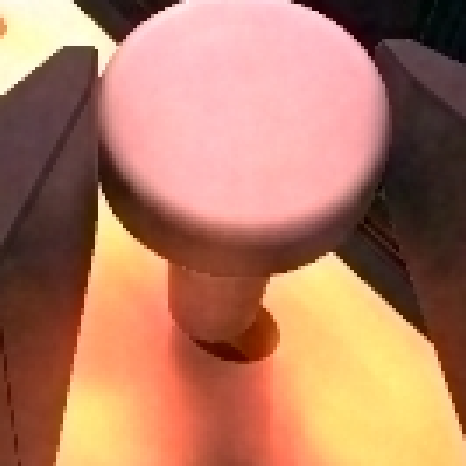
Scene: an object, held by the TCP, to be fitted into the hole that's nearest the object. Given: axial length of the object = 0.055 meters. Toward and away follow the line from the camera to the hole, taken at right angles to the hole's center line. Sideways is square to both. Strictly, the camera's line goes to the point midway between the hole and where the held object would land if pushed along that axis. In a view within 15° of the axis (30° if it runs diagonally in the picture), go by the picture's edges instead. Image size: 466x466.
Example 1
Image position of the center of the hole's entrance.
[231, 325]
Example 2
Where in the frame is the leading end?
[213, 301]
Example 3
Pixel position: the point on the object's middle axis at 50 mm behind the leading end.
[242, 126]
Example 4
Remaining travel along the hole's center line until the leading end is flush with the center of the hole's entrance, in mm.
5 mm
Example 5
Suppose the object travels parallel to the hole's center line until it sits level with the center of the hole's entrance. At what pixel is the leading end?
[205, 320]
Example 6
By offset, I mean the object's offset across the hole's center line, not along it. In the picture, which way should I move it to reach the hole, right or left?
right
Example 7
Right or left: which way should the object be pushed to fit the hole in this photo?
It should be pushed to the right.
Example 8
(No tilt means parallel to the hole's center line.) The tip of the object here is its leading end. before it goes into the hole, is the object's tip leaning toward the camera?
no
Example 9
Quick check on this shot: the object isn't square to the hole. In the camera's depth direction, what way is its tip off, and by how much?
Away from the camera, 26°
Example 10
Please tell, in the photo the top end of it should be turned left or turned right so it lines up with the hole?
right
